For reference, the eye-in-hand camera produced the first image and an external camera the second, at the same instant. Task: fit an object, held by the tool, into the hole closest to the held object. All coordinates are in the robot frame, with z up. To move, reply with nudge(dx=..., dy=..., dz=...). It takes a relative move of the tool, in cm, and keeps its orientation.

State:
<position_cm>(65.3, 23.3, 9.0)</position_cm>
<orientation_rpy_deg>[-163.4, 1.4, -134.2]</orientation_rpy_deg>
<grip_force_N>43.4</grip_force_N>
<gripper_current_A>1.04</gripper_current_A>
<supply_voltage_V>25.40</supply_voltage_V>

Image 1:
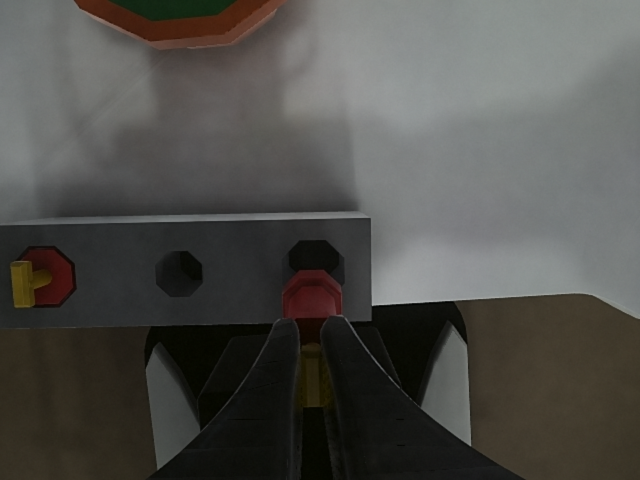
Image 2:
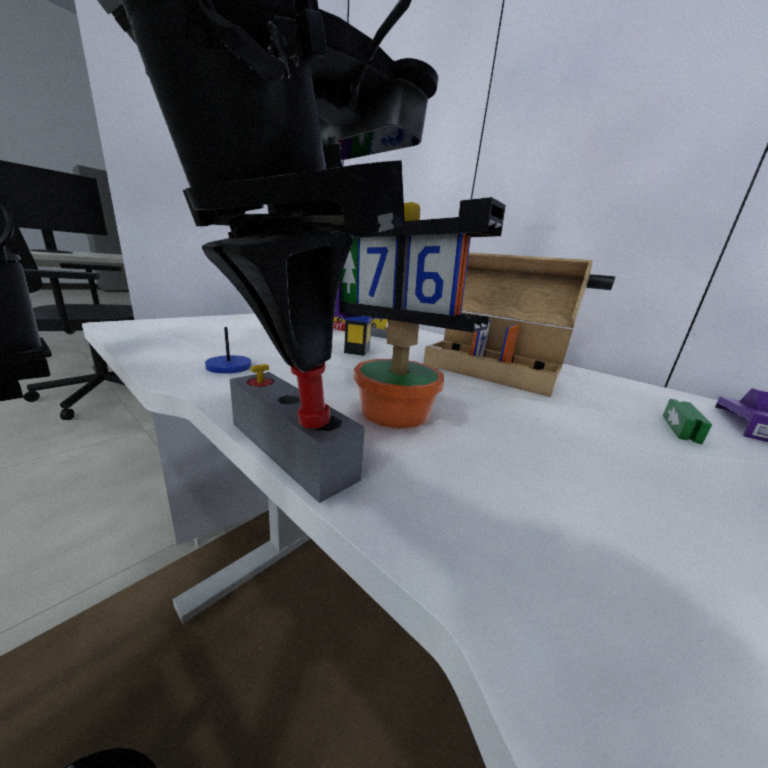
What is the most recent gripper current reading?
1.04 A
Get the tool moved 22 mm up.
nudge(dx=0.0, dy=0.0, dz=2.2)
